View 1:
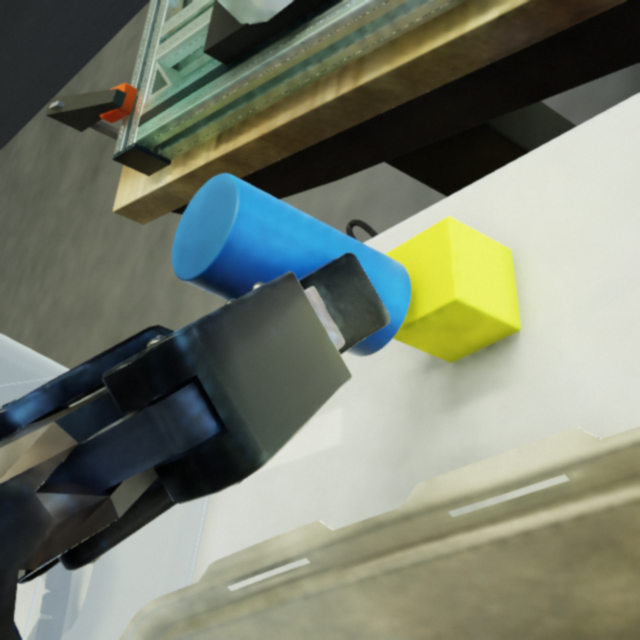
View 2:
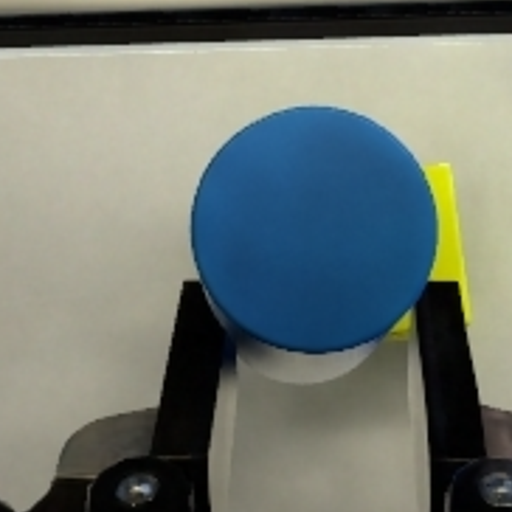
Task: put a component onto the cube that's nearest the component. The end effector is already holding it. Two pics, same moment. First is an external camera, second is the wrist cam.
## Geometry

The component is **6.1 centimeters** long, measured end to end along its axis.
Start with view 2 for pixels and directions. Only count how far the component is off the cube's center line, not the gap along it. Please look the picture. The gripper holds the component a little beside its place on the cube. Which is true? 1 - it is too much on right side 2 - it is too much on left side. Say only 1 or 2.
2
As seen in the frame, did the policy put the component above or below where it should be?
Below
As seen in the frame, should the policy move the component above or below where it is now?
Above
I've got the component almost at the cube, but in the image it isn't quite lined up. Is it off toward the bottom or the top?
bottom
